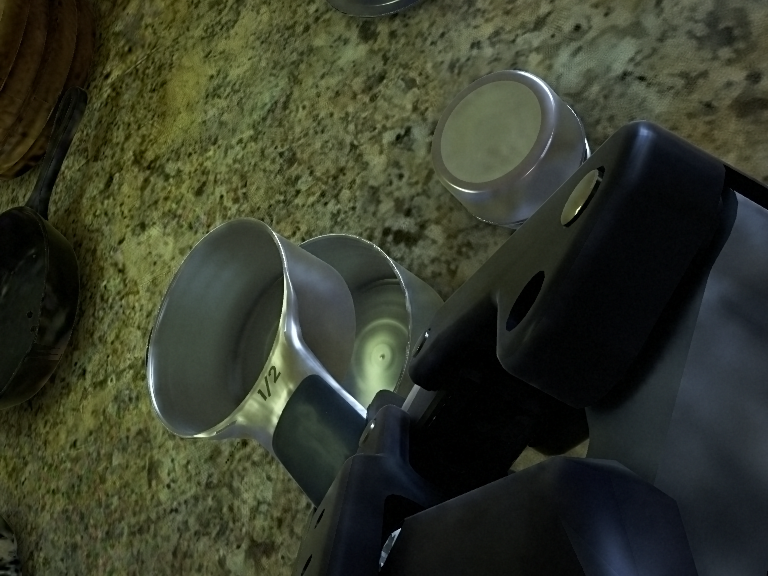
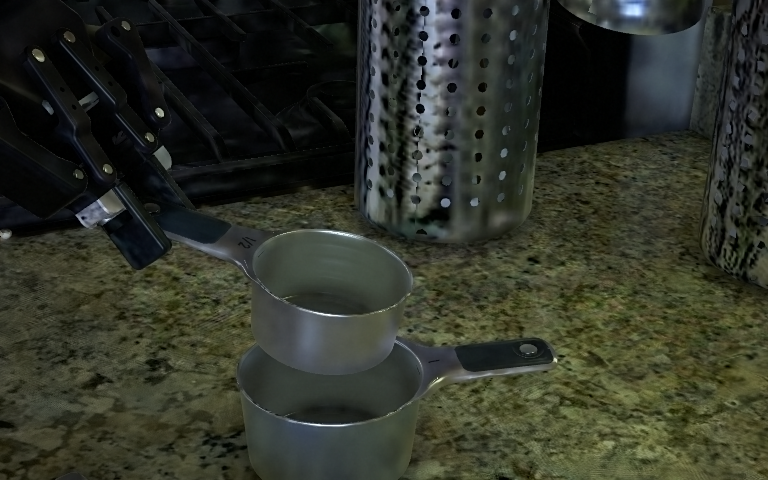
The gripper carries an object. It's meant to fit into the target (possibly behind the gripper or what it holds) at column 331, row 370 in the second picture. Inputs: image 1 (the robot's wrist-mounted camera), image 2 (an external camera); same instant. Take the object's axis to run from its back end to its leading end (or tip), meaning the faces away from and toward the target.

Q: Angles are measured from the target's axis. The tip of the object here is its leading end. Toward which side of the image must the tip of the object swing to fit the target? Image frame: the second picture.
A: Right
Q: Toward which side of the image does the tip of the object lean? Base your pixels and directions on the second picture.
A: Left
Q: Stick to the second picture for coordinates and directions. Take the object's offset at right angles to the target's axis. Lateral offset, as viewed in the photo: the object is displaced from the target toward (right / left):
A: Left
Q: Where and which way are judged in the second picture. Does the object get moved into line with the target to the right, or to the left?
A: right
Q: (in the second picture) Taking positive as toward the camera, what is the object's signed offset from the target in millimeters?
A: -5.2 mm
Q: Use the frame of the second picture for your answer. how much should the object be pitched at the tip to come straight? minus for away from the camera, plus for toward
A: +3°
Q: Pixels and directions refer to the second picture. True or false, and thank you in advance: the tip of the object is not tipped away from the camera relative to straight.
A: False
